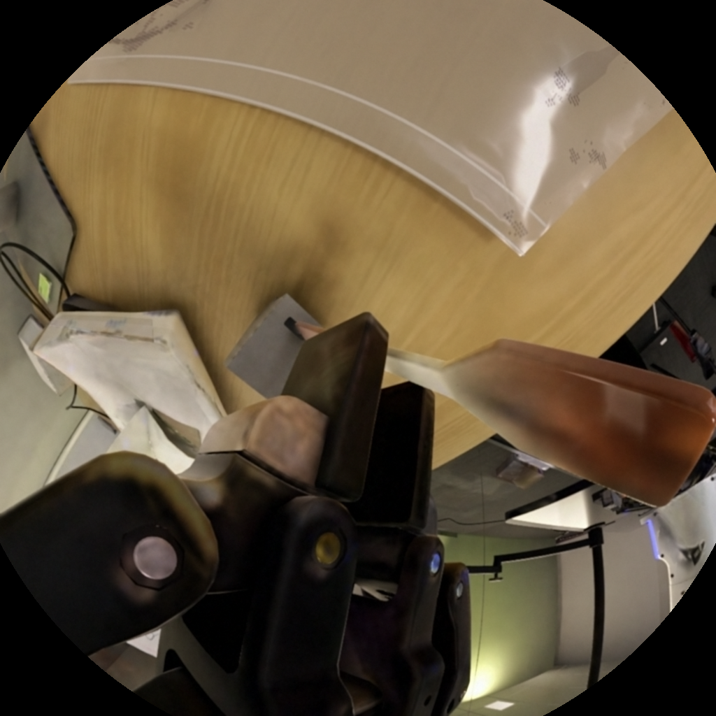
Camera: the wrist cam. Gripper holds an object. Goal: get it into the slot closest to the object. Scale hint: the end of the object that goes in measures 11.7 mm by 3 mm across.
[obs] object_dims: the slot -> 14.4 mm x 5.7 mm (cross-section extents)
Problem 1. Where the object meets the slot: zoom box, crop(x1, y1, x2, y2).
crop(250, 270, 350, 370)
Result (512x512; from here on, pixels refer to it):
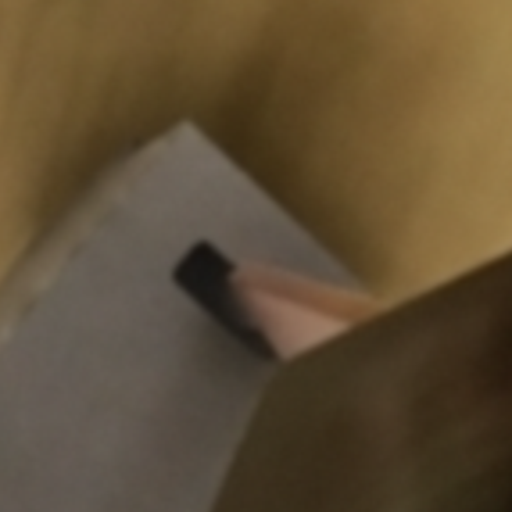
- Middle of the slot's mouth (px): (235, 301)
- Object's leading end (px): (265, 312)
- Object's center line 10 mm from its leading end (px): (293, 321)
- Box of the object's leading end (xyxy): [228, 264, 302, 359]
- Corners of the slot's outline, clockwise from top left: (201, 234), (301, 326), (268, 367), (166, 276)
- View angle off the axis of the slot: 18 deg
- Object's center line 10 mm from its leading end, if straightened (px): (300, 307)
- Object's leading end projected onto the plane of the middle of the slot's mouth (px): (254, 314)
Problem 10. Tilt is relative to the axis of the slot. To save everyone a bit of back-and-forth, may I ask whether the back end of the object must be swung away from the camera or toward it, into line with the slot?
Away
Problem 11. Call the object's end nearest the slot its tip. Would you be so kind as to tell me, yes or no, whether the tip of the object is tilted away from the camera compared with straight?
Yes
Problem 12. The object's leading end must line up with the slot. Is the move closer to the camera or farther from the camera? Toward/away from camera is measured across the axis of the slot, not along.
Closer
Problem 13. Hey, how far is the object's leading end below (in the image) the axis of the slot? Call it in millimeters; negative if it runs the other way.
+2
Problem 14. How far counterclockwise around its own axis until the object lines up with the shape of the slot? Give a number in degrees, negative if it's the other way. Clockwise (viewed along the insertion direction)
+11
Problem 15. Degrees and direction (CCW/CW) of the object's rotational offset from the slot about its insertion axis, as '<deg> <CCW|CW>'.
11 CW
